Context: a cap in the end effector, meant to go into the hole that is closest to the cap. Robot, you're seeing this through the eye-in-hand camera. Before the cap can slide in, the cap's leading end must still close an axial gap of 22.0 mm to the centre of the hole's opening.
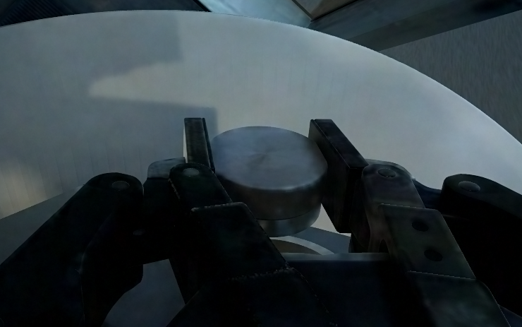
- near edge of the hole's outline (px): [274, 301]
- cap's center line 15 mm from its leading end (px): [264, 161]
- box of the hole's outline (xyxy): [214, 238, 339, 303]
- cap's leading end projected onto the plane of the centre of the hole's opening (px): [258, 260]
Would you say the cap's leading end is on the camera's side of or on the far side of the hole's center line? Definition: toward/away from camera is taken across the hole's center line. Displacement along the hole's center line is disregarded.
far side
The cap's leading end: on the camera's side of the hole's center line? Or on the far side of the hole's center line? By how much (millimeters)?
far side, 3 mm
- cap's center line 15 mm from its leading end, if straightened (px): [264, 156]
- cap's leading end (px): [261, 199]
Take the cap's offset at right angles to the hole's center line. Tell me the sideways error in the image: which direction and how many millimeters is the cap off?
Left, 6 mm
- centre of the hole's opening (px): [275, 266]
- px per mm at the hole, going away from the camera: 1.5
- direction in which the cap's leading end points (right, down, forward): [0.02, 0.91, 0.42]
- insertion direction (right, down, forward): [-0.02, 0.98, 0.19]
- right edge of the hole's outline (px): [339, 275]
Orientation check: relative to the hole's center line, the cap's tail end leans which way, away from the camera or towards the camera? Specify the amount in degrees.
towards, 14°
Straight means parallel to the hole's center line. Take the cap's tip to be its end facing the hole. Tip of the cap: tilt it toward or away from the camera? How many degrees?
Toward, 14°
